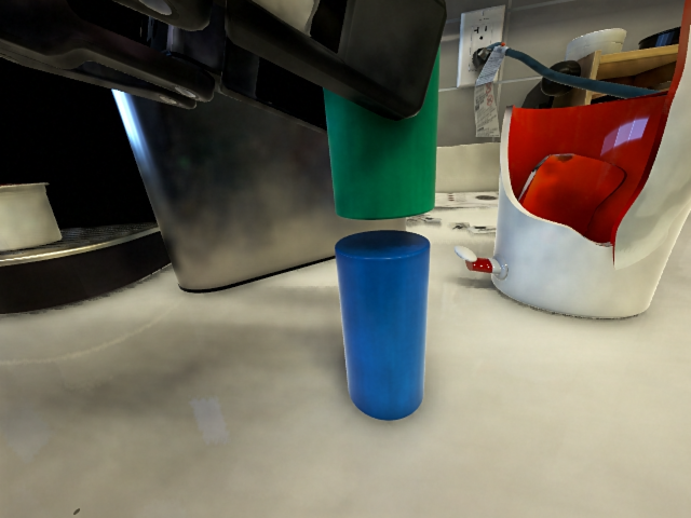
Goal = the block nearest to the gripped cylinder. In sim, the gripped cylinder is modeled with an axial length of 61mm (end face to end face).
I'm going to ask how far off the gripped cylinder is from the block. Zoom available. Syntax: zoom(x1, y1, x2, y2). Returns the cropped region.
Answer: zoom(280, 110, 470, 300)
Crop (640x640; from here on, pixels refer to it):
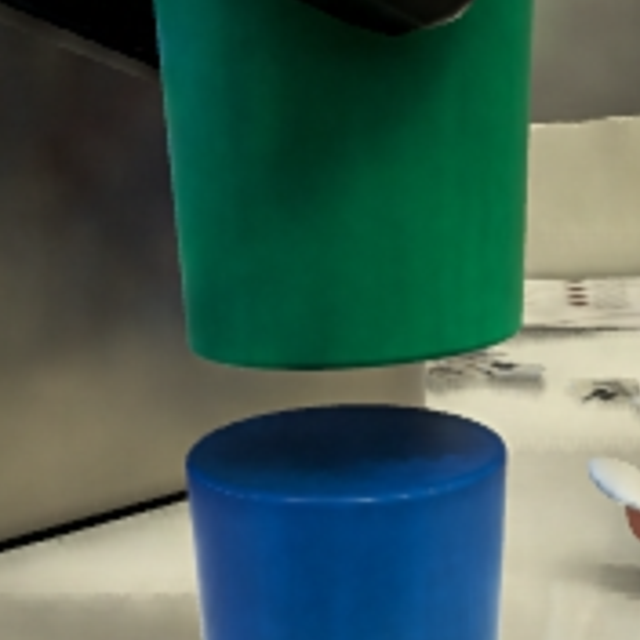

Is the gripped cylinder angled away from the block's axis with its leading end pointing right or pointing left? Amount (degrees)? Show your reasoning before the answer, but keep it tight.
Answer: Leading end at (350, 337)
20 mm back along its center line: (342, 97)
If it were straight, that would be at (345, 96)
The difference has a component of 2.8 px left
At about 12.18 px/mm, that's 2.8 / 12.18 = 0.2 mm
Its back end leans asin(0.2 / 20) = 1° that way, so its leading end points right
Answer: 1° right

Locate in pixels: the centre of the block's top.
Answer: (341, 442)

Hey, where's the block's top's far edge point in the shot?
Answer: (341, 402)

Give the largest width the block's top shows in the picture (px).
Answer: 323

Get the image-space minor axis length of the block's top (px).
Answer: 95

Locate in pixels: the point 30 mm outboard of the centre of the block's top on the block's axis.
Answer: (332, 90)

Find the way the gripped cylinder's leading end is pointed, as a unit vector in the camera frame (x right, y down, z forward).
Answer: [0.09, 0.94, 0.34]

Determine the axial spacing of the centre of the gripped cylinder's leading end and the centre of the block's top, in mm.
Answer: 9.5

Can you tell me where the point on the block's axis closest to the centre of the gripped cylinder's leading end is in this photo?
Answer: (339, 340)

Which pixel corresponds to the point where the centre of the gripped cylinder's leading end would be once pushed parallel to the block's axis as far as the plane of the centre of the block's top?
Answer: (352, 437)
